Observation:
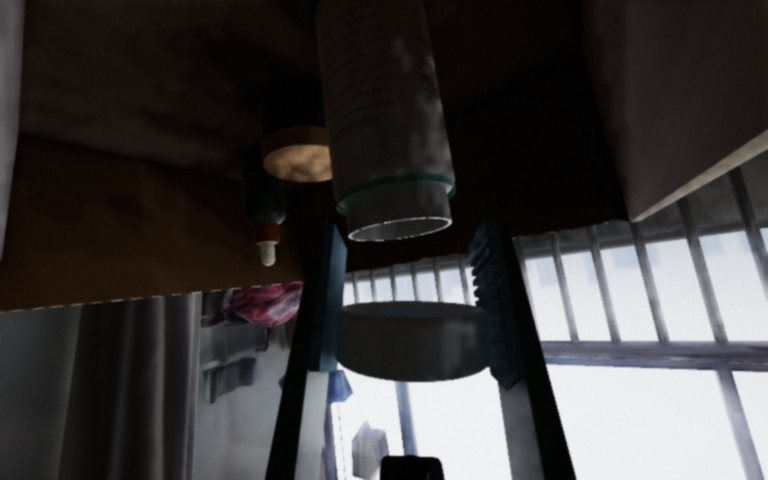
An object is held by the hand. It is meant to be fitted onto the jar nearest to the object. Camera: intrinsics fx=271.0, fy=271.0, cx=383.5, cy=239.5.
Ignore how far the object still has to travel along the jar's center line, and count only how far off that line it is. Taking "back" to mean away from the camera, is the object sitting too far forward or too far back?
too far forward
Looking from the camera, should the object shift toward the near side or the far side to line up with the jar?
Far side
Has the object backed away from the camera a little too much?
No
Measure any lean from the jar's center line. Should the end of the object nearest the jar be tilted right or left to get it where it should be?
left
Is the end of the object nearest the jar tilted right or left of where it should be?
right
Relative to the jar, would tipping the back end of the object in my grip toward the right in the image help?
Yes
